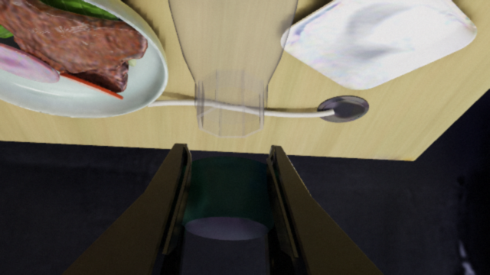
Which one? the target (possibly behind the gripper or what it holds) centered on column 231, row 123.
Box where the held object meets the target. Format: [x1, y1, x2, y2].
[150, 100, 320, 270]
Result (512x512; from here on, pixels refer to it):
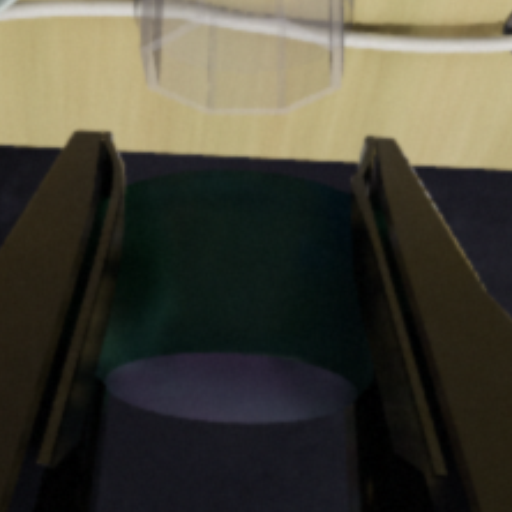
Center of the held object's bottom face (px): (240, 228)
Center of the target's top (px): (243, 69)
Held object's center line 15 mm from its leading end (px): (232, 357)
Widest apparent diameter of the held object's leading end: 283 px
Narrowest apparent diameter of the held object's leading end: 107 px
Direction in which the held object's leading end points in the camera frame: [0.04, -0.89, 0.45]
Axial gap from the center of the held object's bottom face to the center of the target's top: 19 mm
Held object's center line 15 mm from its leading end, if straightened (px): (237, 357)
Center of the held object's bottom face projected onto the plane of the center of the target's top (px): (242, 81)
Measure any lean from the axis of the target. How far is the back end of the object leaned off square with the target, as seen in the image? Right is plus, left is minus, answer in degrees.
-2°
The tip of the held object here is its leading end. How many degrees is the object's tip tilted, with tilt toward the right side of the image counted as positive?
2°
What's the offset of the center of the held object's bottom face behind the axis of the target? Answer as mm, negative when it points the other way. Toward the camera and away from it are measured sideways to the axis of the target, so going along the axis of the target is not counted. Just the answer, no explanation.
+3
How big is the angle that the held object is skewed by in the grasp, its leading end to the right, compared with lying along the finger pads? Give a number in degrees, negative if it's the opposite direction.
+1
